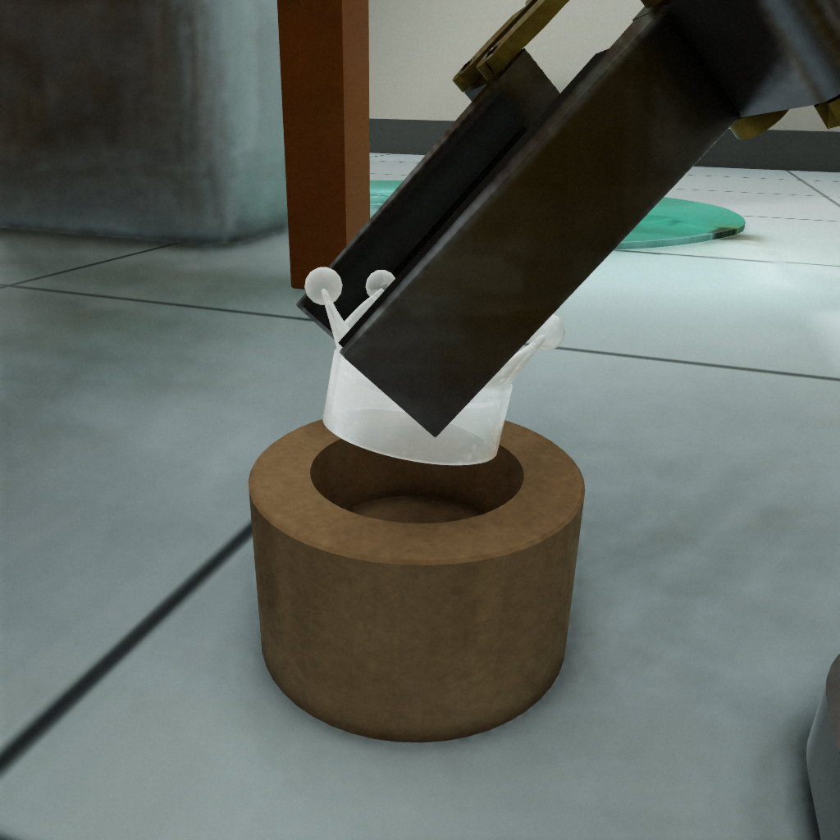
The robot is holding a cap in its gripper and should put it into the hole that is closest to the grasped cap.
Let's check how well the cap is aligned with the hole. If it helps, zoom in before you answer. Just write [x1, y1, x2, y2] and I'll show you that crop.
[200, 260, 560, 620]
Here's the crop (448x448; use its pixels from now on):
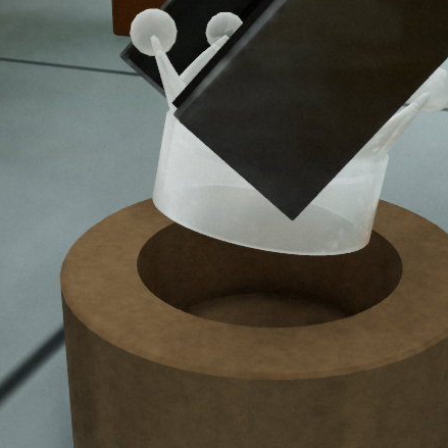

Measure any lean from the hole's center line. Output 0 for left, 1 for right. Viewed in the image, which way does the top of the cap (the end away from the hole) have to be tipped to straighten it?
0

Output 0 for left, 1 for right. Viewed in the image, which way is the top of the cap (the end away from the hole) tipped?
1

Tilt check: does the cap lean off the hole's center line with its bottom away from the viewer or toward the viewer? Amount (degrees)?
8 degrees toward

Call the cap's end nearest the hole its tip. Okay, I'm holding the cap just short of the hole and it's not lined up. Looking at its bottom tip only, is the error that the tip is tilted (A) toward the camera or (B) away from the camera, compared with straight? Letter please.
A

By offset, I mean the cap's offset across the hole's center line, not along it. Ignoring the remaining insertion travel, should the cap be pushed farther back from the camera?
No.

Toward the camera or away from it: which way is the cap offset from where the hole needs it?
Away
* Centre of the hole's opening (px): (270, 258)
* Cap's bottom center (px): (261, 216)
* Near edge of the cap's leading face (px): (263, 251)
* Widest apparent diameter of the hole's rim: 265 px
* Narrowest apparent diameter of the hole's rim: 121 px
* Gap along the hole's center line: 5.0 mm
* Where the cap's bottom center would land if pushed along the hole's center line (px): (261, 242)
